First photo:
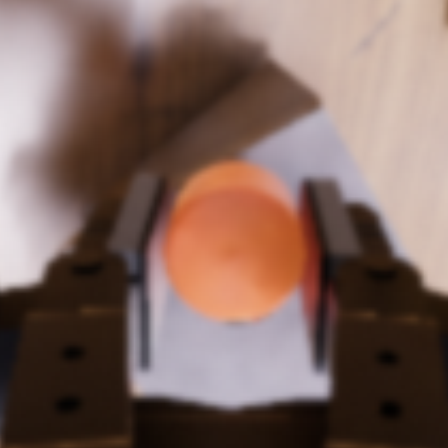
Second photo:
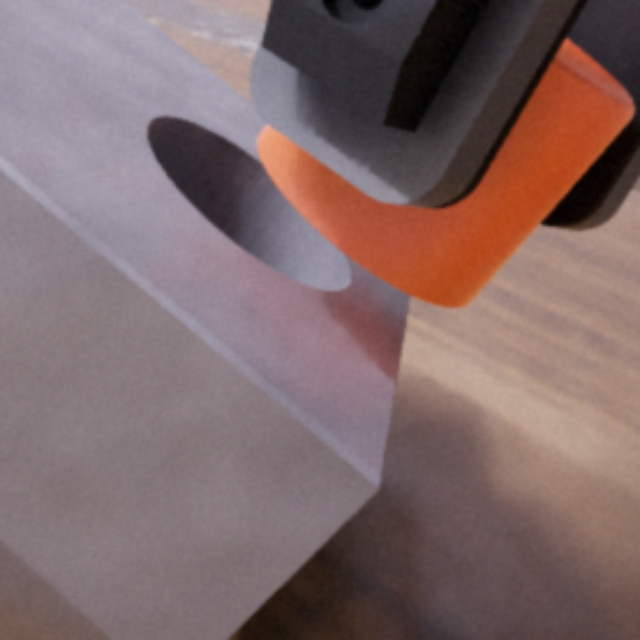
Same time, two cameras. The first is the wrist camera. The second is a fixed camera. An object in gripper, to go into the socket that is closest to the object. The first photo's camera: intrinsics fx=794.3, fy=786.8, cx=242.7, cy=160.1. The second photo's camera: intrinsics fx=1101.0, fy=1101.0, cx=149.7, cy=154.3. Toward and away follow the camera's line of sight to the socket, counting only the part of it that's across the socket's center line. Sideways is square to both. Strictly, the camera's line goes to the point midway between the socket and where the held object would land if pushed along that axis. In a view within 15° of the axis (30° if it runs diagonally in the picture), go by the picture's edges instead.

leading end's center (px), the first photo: (235, 223)
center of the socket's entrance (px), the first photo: (235, 265)
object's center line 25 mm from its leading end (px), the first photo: (234, 256)
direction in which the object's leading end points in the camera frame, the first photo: [0.00, -0.16, 0.99]
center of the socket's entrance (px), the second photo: (250, 199)
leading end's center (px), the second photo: (364, 213)
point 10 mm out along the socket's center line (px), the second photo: (306, 132)
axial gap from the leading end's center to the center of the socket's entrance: 0.9 cm
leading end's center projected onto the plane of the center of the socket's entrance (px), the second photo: (311, 273)
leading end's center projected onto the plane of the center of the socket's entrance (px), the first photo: (238, 214)
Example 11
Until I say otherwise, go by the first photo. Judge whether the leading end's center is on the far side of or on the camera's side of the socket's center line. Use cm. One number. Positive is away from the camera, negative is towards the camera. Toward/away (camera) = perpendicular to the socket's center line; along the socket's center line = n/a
-1.2
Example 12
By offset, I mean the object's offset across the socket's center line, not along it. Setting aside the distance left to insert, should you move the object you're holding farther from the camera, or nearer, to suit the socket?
Farther
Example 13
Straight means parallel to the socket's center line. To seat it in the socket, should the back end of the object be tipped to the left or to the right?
left
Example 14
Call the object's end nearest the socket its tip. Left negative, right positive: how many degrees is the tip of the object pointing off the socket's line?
-3°
